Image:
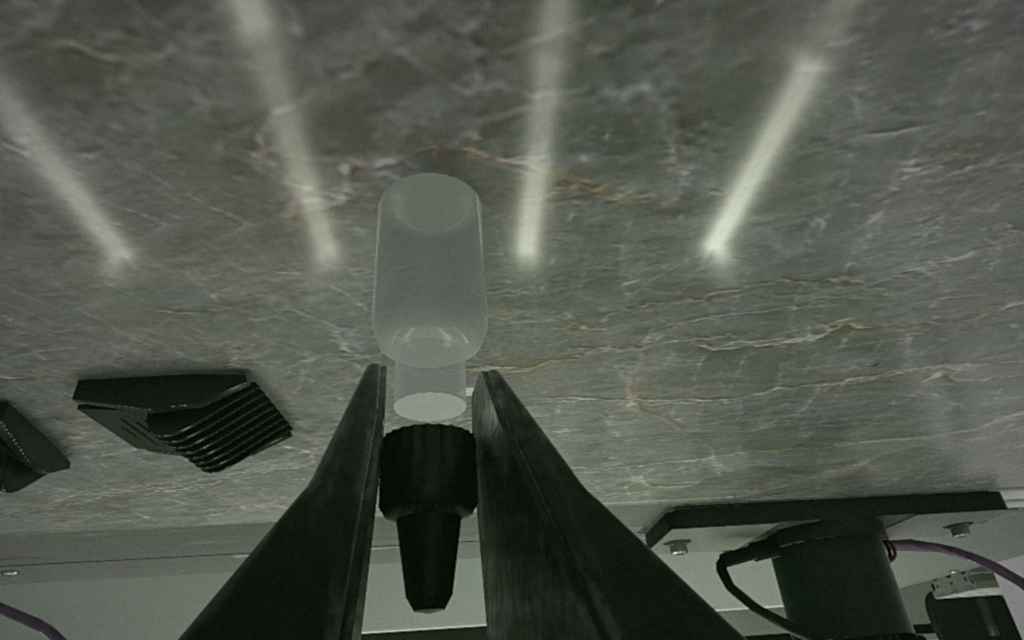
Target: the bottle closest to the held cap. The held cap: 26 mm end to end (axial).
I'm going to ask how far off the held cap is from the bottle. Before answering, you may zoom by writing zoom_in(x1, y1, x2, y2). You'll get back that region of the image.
zoom_in(260, 330, 570, 640)
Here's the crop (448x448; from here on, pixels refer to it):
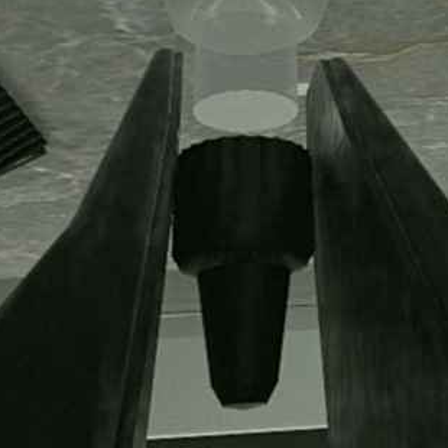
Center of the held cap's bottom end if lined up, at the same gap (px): (245,148)
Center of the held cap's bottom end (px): (243,158)
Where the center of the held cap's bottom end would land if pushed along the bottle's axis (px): (244,123)
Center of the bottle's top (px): (245,112)
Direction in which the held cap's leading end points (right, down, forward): [-0.07, -0.87, 0.49]
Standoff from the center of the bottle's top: 4.3 mm
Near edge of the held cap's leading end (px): (243,134)

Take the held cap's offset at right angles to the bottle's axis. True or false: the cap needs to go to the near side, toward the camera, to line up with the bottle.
True

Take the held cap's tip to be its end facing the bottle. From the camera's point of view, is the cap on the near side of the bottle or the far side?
The far side.
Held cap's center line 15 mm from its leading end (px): (244,296)
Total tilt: 1.4 degrees
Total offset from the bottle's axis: 3.2 mm
